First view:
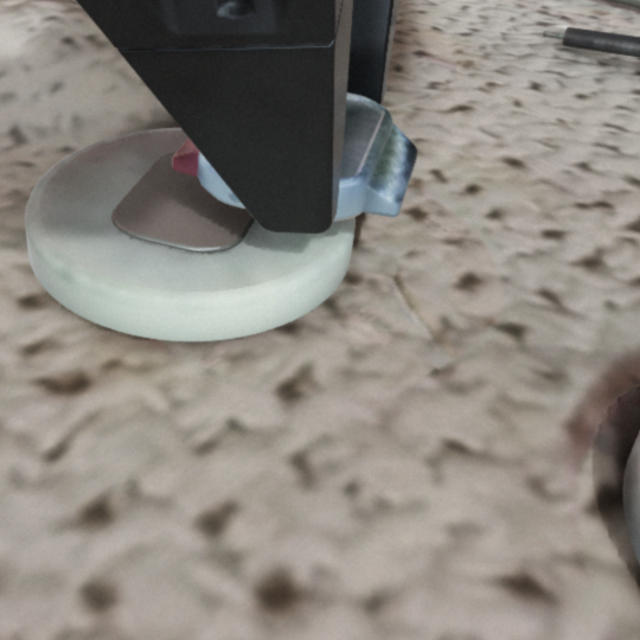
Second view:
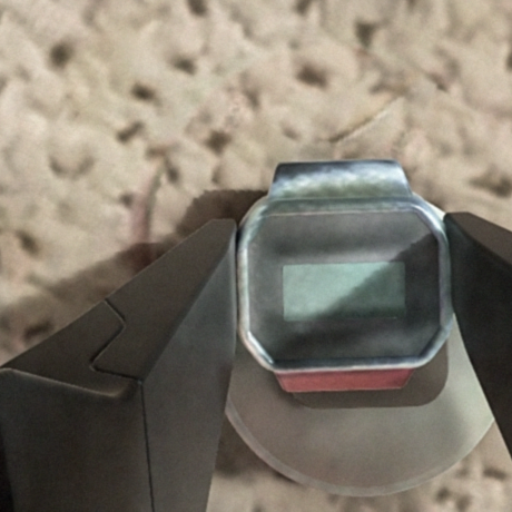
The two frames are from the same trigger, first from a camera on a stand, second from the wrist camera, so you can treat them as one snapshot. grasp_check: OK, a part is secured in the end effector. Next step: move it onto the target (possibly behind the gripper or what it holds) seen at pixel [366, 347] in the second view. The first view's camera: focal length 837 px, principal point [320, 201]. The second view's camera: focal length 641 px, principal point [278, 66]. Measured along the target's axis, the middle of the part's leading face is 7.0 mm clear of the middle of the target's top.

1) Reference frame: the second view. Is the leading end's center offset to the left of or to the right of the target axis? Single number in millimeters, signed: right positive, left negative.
-1

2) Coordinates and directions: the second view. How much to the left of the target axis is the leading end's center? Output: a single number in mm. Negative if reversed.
1

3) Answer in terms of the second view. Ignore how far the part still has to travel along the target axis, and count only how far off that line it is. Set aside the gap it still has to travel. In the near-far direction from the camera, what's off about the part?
It's too near the camera.

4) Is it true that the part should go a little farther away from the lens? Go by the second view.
Yes
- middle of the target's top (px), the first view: [197, 194]
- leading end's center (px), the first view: [298, 165]
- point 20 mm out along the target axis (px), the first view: [200, 89]
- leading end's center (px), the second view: [339, 271]
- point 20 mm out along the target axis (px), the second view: [383, 407]
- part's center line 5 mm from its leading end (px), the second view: [342, 281]
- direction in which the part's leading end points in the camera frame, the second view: [0.00, -0.02, 1.00]
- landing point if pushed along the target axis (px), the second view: [336, 258]
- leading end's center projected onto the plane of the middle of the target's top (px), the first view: [295, 200]

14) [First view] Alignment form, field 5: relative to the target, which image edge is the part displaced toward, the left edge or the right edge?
Right edge
